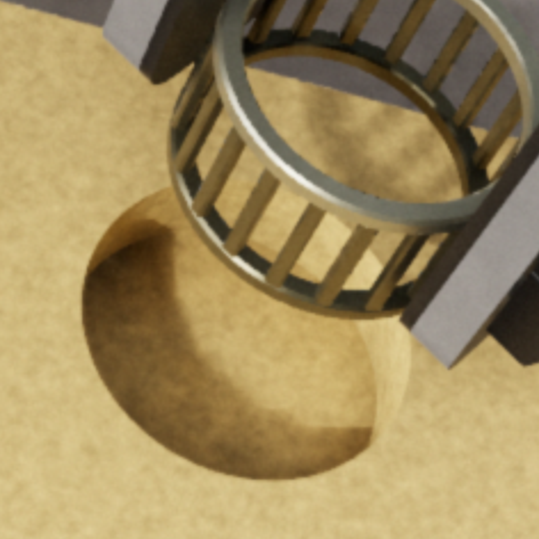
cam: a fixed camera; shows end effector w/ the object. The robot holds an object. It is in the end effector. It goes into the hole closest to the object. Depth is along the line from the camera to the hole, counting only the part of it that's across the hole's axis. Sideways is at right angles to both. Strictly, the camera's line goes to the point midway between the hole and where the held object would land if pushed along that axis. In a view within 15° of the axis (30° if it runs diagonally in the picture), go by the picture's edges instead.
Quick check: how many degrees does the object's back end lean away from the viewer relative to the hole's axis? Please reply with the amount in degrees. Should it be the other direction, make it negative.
1
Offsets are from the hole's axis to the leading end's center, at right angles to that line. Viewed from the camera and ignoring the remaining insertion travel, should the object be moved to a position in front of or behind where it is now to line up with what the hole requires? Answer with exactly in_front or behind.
in_front
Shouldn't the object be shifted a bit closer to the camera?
Yes
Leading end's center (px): [327, 175]
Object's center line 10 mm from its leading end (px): [361, 119]
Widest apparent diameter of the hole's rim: 343 px
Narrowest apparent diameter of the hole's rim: 283 px
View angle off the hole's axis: 34 deg
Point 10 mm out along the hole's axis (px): [278, 277]
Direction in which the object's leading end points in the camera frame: [-0.34, 0.50, 0.80]
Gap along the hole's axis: 16.4 mm
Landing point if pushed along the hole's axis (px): [278, 258]
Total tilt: 1 deg
